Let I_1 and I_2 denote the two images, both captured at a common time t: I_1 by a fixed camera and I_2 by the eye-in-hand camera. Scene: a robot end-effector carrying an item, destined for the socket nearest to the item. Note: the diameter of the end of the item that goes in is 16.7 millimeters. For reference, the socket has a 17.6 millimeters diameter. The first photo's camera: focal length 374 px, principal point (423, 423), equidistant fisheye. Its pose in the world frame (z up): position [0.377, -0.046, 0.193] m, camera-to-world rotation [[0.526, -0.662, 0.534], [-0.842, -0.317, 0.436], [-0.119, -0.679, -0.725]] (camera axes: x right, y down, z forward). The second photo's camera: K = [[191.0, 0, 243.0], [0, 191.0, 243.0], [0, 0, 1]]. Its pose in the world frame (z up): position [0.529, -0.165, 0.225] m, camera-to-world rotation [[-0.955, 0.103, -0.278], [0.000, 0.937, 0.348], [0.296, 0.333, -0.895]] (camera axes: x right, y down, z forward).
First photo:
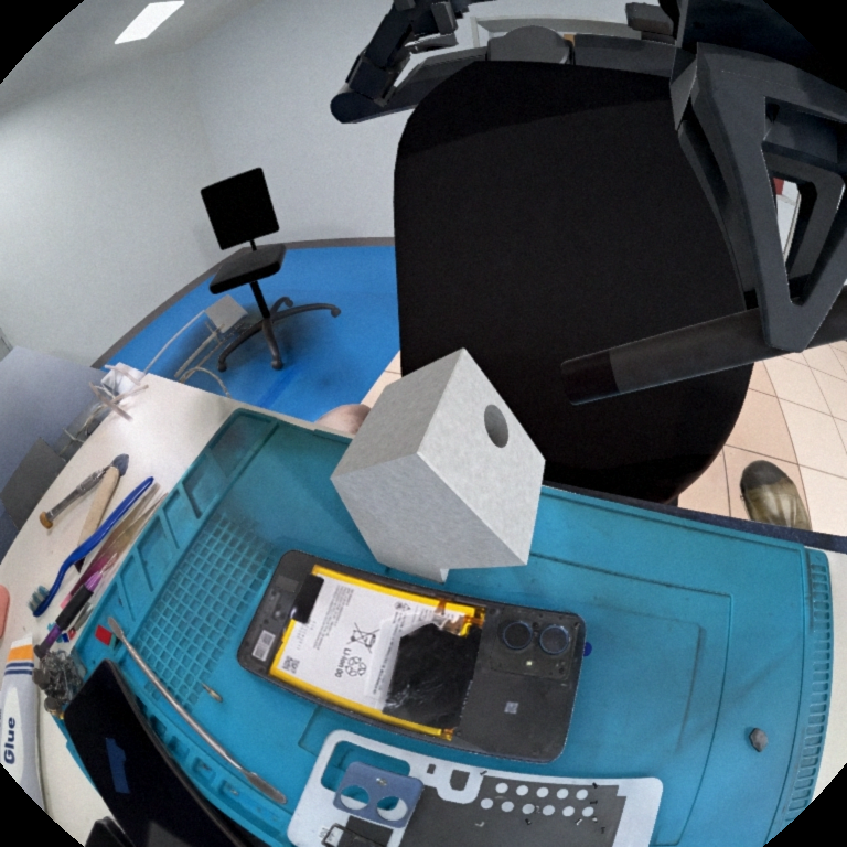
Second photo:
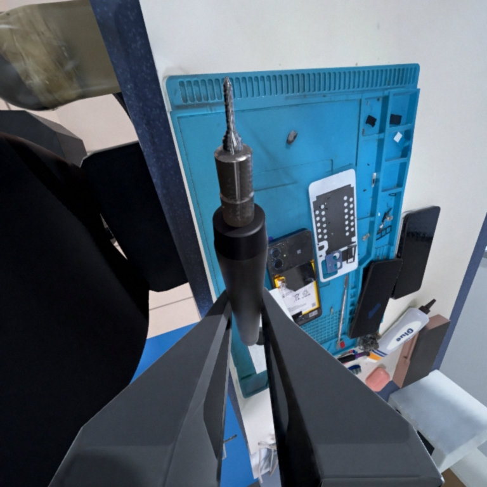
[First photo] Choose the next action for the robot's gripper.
Tilt the item's back end 4° toward the top of the picture, pivoting on its leading end. Move the item 7 mm toward the bottom of the picture and 9 mm to the near side. Then push it straight in.
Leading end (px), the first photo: (567, 383)
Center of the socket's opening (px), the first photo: (496, 425)
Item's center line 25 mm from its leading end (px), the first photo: (631, 367)
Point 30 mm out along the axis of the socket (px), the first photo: (567, 403)
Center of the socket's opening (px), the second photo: (260, 335)
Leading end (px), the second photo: (249, 335)
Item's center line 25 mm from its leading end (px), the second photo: (248, 328)
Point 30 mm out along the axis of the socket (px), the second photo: (260, 330)
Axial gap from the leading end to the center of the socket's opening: 30 mm
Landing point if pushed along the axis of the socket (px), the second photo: (249, 340)
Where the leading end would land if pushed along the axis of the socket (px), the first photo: (501, 406)
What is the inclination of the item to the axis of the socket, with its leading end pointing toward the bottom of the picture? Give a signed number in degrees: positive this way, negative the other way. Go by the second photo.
4
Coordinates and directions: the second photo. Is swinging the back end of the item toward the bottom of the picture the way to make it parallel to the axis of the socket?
Yes
